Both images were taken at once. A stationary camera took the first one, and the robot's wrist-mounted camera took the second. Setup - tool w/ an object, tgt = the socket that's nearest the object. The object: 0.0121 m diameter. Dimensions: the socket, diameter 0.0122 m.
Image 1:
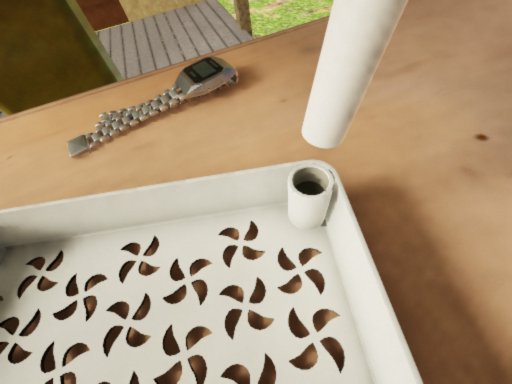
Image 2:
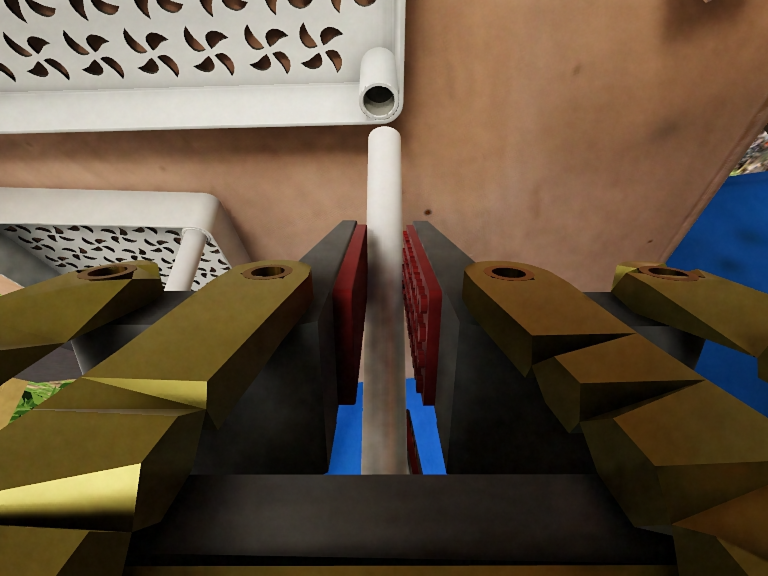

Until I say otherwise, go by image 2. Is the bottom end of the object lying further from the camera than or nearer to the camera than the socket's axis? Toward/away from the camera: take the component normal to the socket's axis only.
Further
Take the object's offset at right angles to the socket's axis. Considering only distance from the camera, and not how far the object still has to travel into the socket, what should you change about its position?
Move it closer to the camera
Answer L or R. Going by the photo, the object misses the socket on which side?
R
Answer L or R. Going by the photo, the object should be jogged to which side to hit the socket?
L
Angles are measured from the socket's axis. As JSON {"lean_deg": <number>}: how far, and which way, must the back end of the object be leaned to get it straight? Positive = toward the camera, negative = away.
{"lean_deg": 9}
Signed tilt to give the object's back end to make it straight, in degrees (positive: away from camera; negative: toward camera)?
-9°
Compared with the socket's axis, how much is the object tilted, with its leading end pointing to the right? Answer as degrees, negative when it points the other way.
0
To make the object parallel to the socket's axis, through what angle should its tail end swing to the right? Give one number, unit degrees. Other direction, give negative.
0
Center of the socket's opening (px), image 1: [310, 179]
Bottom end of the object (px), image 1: [322, 134]
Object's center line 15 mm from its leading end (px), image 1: [339, 84]
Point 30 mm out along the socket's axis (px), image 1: [320, 106]
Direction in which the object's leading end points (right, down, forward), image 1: [-0.03, 0.56, 0.82]
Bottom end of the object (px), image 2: [384, 138]
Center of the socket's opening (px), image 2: [379, 102]
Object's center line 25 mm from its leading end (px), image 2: [384, 194]
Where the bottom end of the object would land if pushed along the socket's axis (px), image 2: [384, 107]
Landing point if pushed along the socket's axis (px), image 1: [315, 174]
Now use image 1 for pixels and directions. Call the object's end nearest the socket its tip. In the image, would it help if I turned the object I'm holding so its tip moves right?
Yes
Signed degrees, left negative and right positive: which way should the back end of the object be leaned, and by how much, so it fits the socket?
-8°
